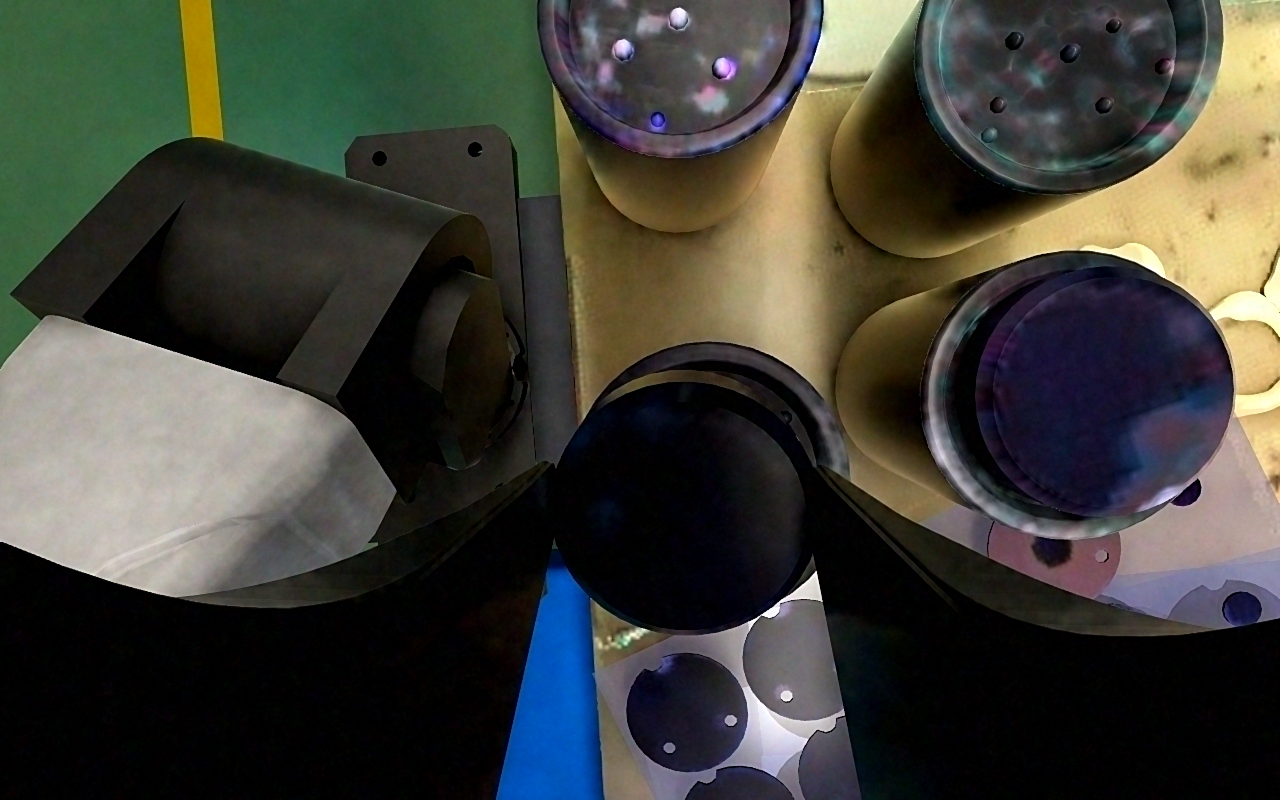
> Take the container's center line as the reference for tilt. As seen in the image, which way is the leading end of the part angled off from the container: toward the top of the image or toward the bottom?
top
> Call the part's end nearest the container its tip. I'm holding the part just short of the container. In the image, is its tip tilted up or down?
Up
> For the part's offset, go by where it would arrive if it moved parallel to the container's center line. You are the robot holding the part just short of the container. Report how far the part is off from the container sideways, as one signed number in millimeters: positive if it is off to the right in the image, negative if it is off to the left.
-6 mm
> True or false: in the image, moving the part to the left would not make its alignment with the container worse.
False
